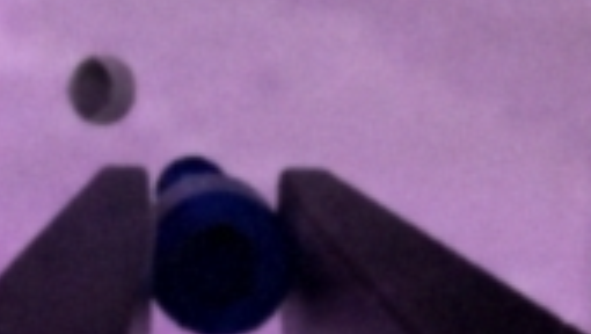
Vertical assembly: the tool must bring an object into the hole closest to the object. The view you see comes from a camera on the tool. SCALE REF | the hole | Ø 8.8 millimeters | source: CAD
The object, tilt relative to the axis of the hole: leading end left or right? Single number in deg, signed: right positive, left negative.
12

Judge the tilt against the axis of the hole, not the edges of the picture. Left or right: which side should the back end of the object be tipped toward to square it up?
Right

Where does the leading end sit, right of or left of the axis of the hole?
right

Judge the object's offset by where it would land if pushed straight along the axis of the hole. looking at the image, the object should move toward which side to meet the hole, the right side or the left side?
the left side

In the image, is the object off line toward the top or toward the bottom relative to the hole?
Toward the bottom

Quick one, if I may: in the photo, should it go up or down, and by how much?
Up, 10.4 mm

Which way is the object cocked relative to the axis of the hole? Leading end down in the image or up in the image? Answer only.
up

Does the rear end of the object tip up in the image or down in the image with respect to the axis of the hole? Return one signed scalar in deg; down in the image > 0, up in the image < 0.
6
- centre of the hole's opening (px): (102, 89)
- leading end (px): (192, 193)
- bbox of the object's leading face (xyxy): [153, 154, 230, 231]
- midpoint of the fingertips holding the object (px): (199, 222)
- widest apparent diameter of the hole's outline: 69 px
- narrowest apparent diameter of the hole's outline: 66 px
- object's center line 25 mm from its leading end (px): (213, 253)
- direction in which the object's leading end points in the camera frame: [0.00, -0.01, 1.00]
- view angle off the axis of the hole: 13°
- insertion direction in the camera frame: [-0.21, 0.08, 0.97]
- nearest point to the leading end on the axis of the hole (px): (157, 96)
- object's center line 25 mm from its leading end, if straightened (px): (274, 224)
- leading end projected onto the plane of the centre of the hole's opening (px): (131, 169)
